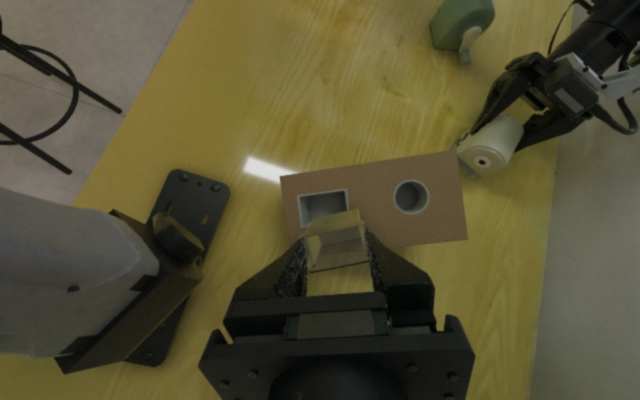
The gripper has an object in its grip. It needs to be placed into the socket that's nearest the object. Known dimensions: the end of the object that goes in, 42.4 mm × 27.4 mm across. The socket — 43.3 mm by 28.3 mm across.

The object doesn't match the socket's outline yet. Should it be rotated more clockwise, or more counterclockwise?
It should be rotated more clockwise.
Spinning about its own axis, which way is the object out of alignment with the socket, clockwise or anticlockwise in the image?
It's out anticlockwise.
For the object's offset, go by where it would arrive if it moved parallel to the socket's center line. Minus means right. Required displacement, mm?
14.9 mm
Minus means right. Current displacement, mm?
-14.9 mm
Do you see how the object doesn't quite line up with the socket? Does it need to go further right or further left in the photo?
It needs to go further left.
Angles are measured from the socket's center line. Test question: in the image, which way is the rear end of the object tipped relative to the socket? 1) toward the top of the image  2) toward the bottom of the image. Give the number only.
2
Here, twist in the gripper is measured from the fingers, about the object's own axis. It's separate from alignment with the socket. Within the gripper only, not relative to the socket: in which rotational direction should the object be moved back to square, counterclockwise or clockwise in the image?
Clockwise
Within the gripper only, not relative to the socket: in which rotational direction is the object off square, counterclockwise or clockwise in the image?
Counterclockwise
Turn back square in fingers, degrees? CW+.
+7°
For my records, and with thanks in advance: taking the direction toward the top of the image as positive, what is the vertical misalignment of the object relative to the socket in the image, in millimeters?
-17.0 mm
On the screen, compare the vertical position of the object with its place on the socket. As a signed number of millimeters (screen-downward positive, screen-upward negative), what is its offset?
+17.0 mm
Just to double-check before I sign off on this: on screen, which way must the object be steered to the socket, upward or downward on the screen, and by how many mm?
Upward, 17.0 mm
